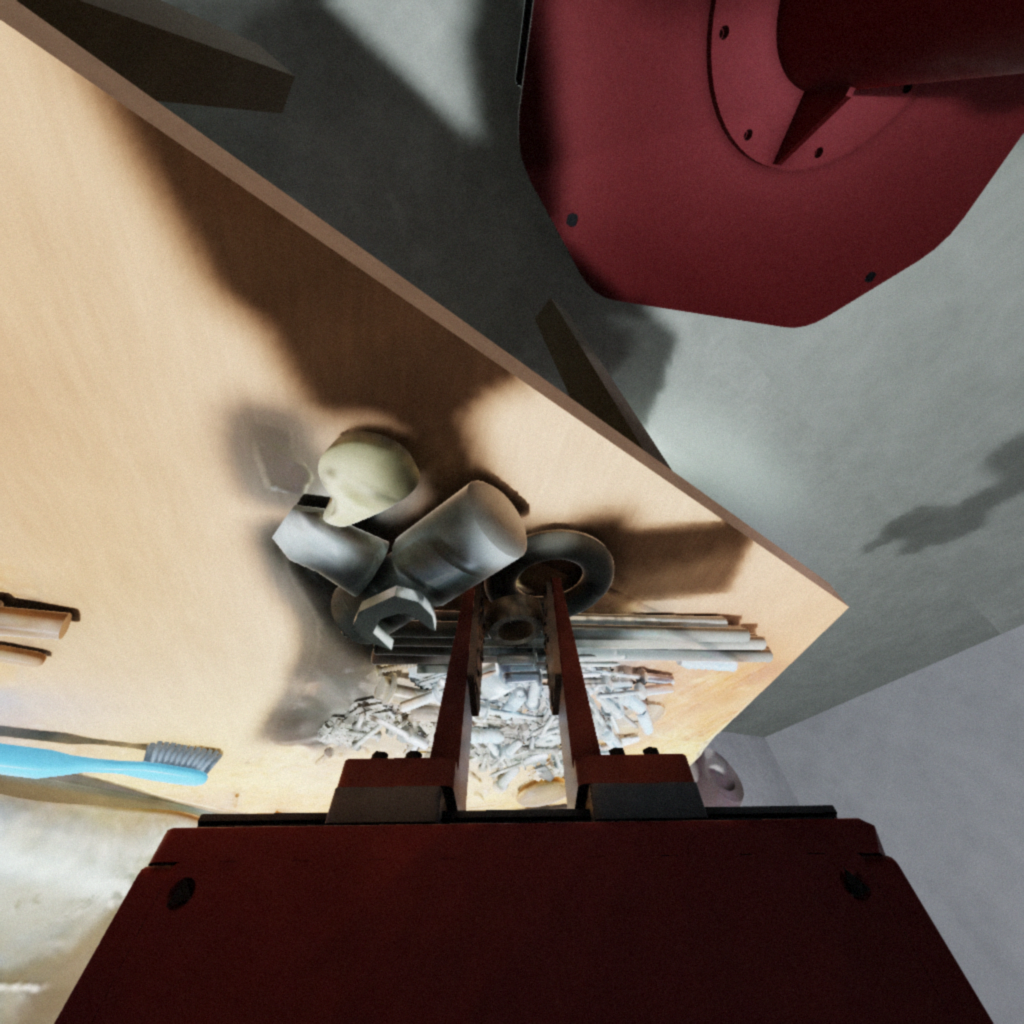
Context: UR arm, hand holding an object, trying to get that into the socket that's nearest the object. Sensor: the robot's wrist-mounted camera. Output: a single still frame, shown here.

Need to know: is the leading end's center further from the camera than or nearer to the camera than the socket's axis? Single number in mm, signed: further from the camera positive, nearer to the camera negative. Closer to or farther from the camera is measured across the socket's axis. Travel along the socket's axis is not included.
6.2
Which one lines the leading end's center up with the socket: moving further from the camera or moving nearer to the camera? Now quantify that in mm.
Nearer, 6.2 mm
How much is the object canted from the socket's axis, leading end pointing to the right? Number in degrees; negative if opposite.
0
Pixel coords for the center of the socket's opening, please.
[551, 588]
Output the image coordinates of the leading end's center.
[513, 612]
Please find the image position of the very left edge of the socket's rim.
[509, 596]
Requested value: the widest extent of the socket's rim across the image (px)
85 px
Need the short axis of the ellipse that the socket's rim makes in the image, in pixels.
52 px
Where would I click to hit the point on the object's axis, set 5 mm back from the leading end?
[514, 623]
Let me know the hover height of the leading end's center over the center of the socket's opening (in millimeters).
3.4 mm
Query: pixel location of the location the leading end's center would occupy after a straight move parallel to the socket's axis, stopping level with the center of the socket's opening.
[512, 605]
